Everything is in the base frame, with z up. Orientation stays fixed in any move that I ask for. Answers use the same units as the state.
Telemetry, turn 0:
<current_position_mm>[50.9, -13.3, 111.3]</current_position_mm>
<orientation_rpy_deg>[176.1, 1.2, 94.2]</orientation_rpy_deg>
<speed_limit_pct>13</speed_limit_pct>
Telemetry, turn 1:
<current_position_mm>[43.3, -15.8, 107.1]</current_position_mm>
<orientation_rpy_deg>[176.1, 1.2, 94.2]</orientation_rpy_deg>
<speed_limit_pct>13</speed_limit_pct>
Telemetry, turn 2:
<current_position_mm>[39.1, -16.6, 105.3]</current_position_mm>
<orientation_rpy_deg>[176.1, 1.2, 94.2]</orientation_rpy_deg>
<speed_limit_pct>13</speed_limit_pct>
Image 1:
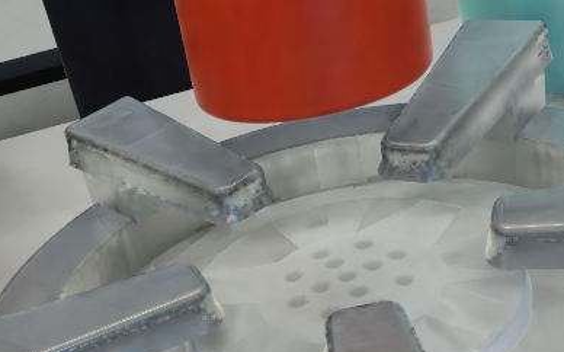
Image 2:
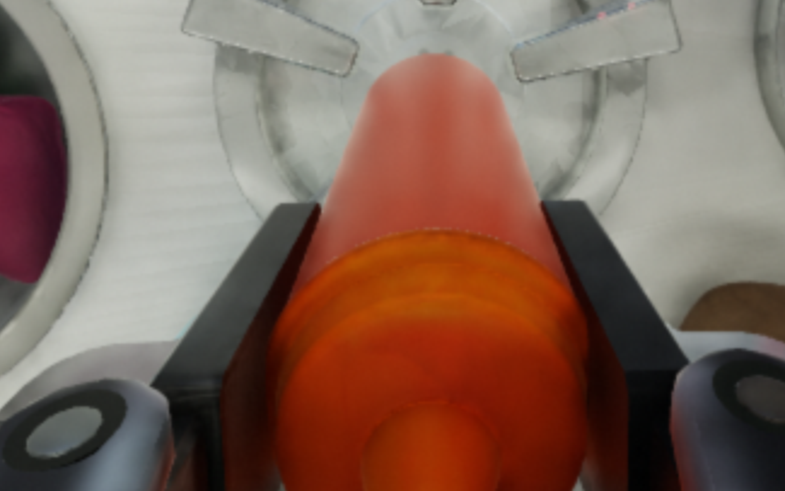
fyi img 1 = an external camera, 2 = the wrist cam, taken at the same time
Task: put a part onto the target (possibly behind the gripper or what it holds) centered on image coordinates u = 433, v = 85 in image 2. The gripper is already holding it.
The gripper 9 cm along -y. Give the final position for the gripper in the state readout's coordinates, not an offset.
[39.1, -106.6, 105.3]
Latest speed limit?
13%
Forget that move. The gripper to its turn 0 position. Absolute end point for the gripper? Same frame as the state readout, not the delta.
[50.9, -13.3, 111.3]
